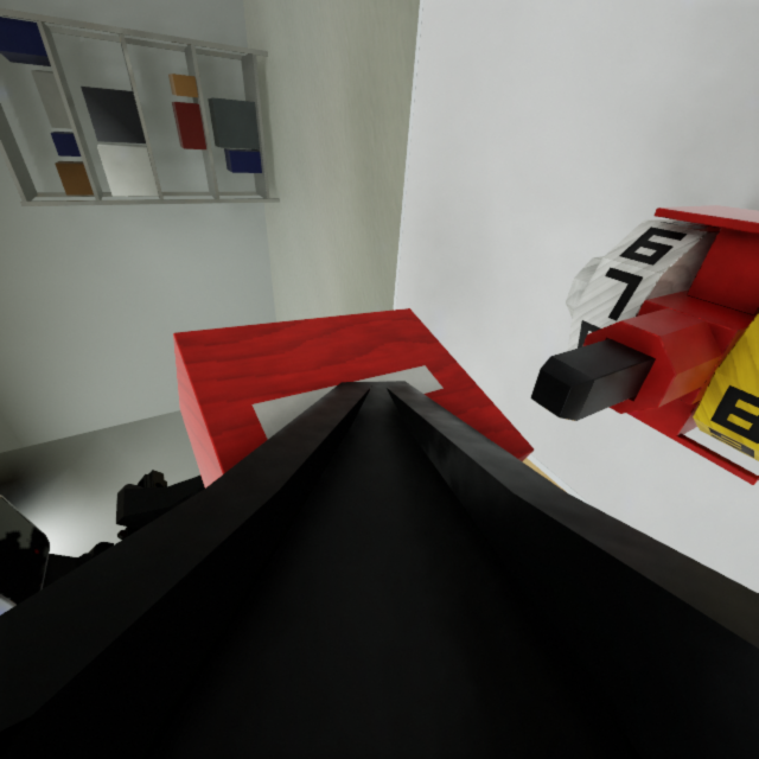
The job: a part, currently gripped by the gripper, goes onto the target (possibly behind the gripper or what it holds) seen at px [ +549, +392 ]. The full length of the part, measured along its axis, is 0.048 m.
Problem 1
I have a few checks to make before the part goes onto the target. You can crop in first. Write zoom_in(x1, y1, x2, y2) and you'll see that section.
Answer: zoom_in(340, 260, 640, 560)
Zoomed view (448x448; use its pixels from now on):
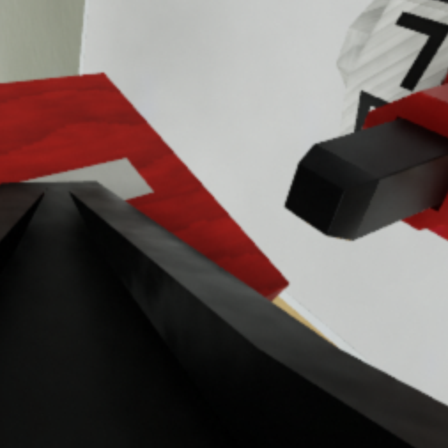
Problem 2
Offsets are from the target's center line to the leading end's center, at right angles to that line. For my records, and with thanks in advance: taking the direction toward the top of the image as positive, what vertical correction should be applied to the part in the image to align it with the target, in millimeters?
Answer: -6.0 mm
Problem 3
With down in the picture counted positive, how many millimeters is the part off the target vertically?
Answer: -6.0 mm
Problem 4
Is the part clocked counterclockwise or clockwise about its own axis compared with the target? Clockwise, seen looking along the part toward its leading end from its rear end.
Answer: Clockwise
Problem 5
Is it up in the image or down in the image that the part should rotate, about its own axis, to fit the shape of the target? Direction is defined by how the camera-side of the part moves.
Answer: Up
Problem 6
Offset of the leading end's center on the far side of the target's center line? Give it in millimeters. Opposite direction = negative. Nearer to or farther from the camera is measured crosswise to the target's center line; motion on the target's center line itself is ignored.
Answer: 4.1
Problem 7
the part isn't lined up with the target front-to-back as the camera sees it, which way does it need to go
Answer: forward, toward the camera
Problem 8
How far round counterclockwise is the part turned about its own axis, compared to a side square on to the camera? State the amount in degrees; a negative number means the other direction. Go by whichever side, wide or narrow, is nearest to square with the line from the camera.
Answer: 29
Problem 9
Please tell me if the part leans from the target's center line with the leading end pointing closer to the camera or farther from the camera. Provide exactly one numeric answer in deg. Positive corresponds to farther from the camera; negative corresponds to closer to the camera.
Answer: 8
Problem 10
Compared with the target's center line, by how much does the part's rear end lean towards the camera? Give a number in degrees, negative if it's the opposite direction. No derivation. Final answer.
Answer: 8
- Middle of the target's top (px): x=312, y=198
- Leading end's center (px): x=155, y=208
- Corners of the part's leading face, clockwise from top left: x=104, y=71, x=292, y=283, x=211, y=358, x=65, y=158
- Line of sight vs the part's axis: 47°
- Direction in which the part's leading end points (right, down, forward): [0.81, -0.19, 0.56]
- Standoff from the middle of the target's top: 25.7 mm
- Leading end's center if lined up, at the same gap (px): x=186, y=243
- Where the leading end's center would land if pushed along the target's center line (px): x=278, y=169
